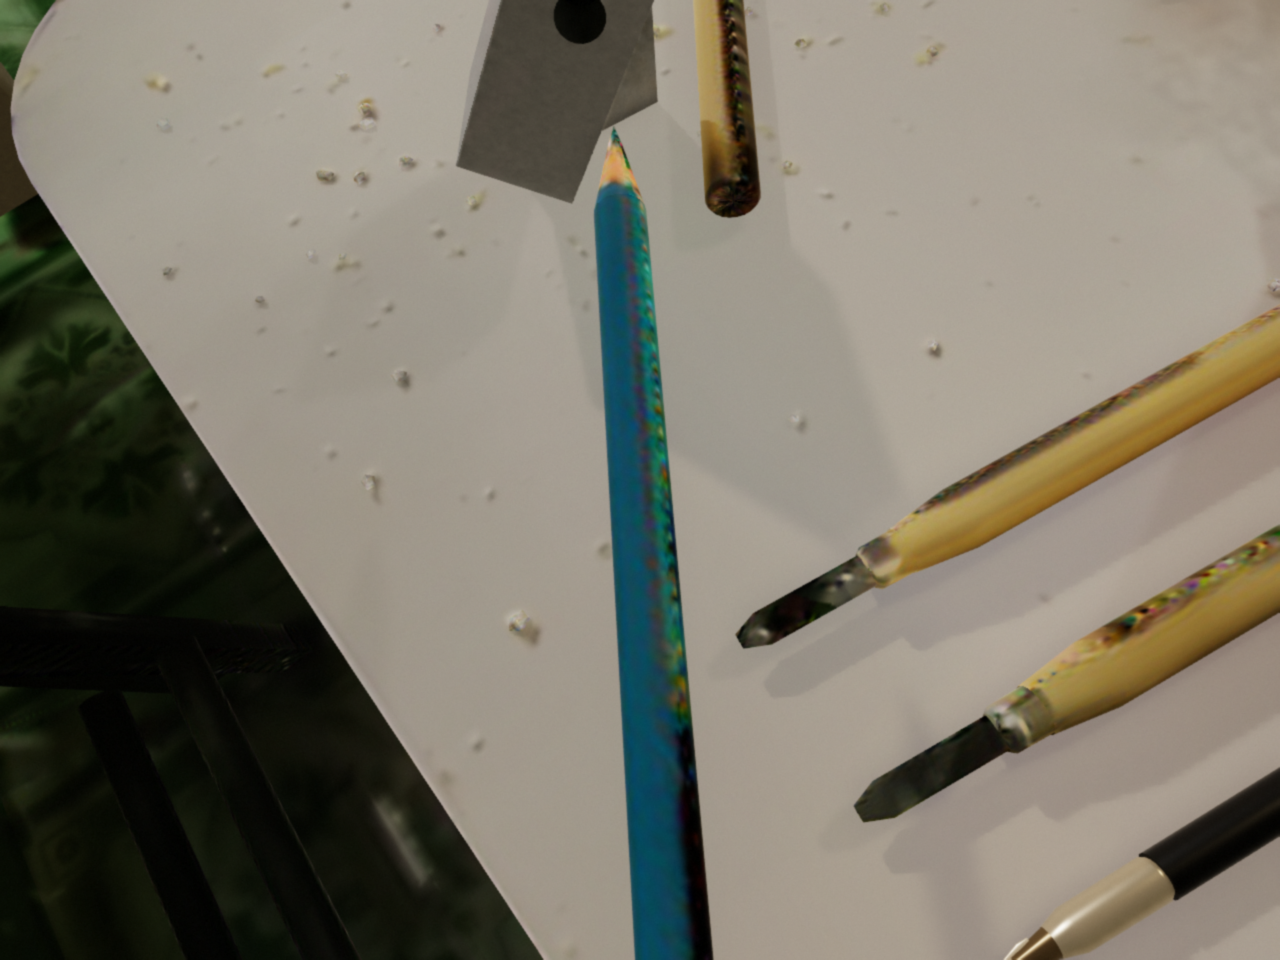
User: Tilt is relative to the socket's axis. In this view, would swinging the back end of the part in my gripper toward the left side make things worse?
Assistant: No
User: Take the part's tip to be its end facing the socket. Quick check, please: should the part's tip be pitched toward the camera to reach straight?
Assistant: No
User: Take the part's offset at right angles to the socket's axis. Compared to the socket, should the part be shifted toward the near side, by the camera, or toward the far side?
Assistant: Toward the near side, 2.2 mm.
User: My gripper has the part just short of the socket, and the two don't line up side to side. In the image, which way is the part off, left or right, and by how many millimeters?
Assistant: Right, 5.0 mm
